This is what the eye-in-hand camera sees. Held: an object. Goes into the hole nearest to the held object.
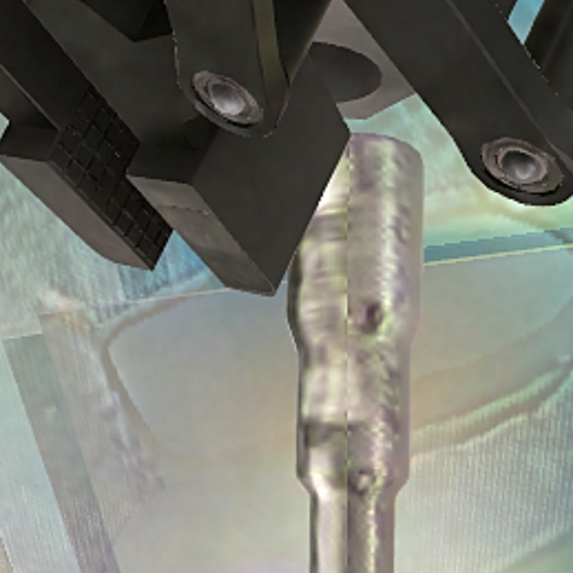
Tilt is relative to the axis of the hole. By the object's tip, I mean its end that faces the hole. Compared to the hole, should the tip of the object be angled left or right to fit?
Right.
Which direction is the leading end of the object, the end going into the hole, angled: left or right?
left
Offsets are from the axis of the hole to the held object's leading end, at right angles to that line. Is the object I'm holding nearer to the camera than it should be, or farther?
It's nearer than it should be.
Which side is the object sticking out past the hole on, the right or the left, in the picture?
right
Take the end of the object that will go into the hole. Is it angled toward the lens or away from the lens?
Away from the lens
